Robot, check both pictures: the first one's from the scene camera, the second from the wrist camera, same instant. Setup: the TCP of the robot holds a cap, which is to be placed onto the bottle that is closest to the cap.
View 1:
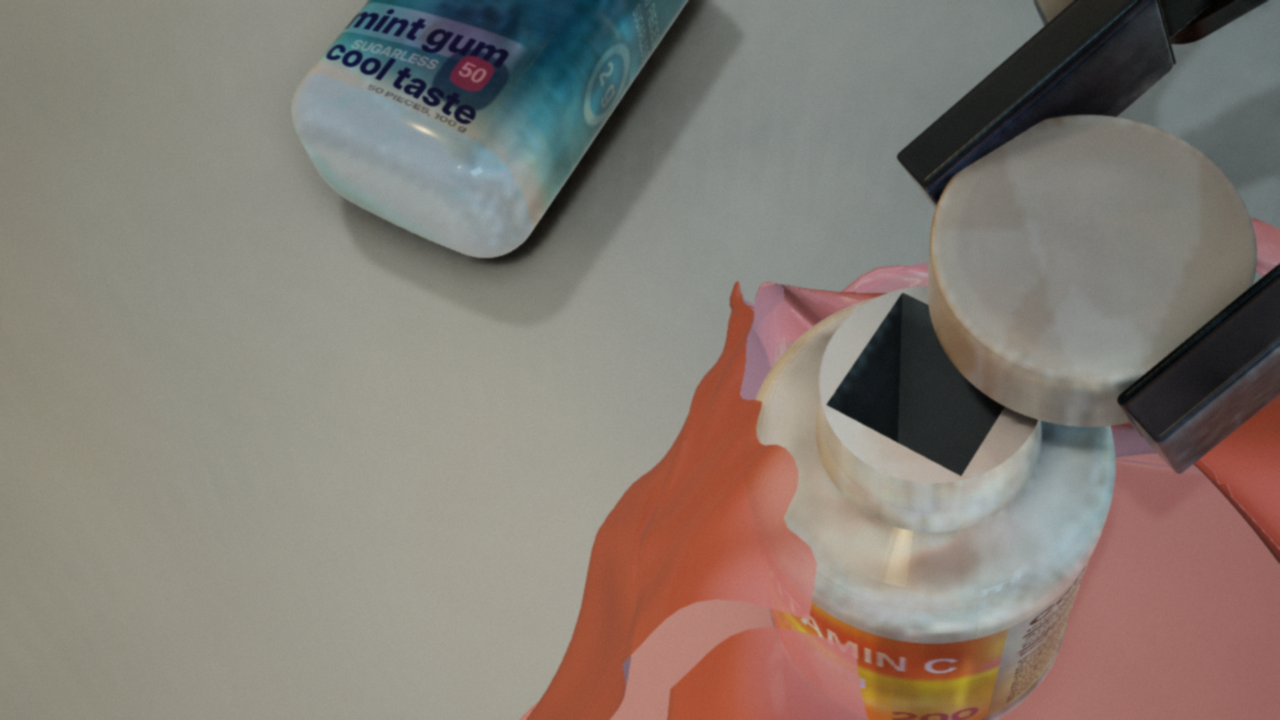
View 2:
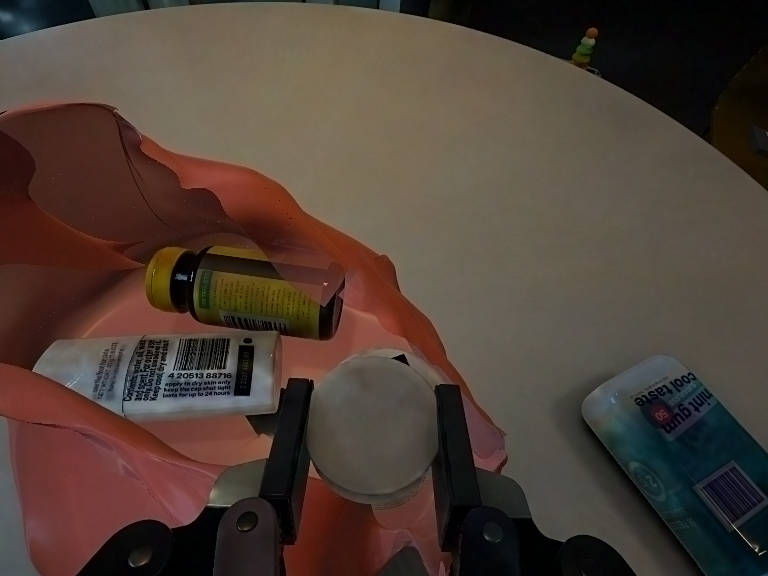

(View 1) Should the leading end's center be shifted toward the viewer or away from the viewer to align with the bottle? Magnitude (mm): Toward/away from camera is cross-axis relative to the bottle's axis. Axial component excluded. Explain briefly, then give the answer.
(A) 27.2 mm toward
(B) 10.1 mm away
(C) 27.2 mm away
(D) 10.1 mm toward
View 1: leading end at (1079, 291), bottle at (930, 381)
View 2: leading end at (372, 432), bottle at (389, 387)
Let g be the gap along the axis, d the offset away from view 1's camera, and s the offset to the right in view 1
s ≈ 17.5 mm
In view 1 it looks 13.1 mm out along the axis: 0.46 g + 0.88 d - 0.08 s = 13.1
In view 2 it looks -13.9 mm out along the axis: 0.38 g - 0.57 d - 0.73 s = -13.9
Solving: g = 12.2 mm, d = 10.1 mm
So: D
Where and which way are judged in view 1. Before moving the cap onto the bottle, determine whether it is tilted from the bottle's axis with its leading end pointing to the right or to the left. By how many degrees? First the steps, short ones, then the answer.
Leading end at (1079, 291)
10 mm back along its center line: (1088, 252)
If it were straight, that would be at (1088, 251)
The difference has a component of 0.4 px to the left
At about 8.27 px/mm, that's 0.4 / 8.27 = 0.0 mm
Its top leans asin(0.0 / 10) = 0° that way
So: 0°
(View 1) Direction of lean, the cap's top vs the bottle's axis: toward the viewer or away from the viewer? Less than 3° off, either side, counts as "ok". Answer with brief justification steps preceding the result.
If it were straight, the cap would be seen about 32° from end-on
It's seen about 31° from end-on
Its top leans 32 - 31 = 1° toward the viewer, so its leading end points away from the viewer
So: ok
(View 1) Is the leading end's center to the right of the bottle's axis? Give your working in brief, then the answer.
Leading end at (1079, 291), bottle at (930, 381)
Gap along the axis ≈ 12.2 mm
Pushed straight on, it lands at (1068, 337)
Its miss has a component of 129.4 px to the right
Scale that way ≈ 7.41 px/mm
Offset = 129.4 / 7.41 = 17.5 mm
So: Yes
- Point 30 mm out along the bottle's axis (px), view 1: (938, 266)
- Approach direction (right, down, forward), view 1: [0.14, 0.47, 0.87]
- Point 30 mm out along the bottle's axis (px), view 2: (395, 349)
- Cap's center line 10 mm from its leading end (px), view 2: (373, 421)
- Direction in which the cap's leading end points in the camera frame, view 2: [-0.04, 0.59, 0.81]
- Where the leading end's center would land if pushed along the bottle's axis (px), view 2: (371, 443)
